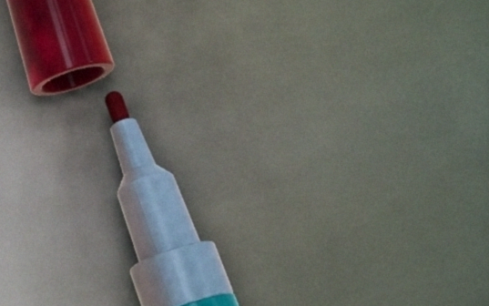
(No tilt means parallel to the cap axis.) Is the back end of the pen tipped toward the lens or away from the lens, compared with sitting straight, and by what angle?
Toward the lens, 11°

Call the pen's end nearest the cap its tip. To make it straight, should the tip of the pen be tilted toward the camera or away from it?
The tip should be tilted 11° toward the camera.

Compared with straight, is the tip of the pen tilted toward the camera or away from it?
The tip is tilted 11° away from the camera.

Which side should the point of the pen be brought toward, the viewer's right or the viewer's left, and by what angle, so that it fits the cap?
The viewer's right, 2°

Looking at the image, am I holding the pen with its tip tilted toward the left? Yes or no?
Yes

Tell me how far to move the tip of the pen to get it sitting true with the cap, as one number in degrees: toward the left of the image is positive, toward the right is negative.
-2°

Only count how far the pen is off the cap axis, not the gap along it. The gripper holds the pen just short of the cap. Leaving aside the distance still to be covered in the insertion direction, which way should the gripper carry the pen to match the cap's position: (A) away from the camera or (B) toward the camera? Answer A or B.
B

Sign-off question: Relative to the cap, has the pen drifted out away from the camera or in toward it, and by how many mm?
Out away from the camera, 4 mm

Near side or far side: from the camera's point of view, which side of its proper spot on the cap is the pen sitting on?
Far side

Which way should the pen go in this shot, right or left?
It should go left.

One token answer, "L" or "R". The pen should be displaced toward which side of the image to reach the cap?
L
